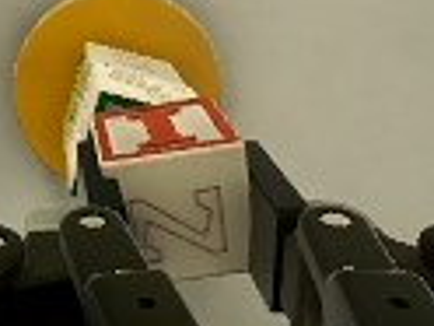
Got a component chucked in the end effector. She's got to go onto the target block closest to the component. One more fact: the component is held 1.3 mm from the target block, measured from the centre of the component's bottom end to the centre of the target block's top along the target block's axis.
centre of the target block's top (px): x=139, y=158
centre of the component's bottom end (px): x=157, y=159
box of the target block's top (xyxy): [67, 87, 215, 226]
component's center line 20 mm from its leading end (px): x=172, y=196
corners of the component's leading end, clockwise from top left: x=89, y=113, x=209, y=94, x=223, y=205, x=107, y=222
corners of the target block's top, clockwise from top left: x=98, y=87, x=215, y=118, x=180, y=226, x=67, y=196
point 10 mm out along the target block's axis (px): x=144, y=173
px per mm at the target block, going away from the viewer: 3.7
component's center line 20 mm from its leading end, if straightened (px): x=169, y=192
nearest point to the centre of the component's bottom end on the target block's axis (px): x=140, y=160
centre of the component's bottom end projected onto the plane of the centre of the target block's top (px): x=156, y=157
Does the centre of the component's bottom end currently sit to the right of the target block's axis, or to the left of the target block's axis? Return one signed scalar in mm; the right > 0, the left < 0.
4.0
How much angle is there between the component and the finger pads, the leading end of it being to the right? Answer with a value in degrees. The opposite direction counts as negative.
0
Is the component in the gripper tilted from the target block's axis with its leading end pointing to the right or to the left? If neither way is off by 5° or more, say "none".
none
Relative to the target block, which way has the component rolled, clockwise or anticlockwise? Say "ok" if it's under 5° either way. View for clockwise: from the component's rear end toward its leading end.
anticlockwise
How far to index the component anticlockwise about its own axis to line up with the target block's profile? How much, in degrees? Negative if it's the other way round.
-24
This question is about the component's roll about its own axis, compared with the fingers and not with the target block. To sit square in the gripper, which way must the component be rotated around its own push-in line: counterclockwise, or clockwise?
It must be rotated clockwise, by 9 degrees.
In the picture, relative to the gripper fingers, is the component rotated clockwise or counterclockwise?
It's rotated counterclockwise.
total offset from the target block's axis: 4.2 mm
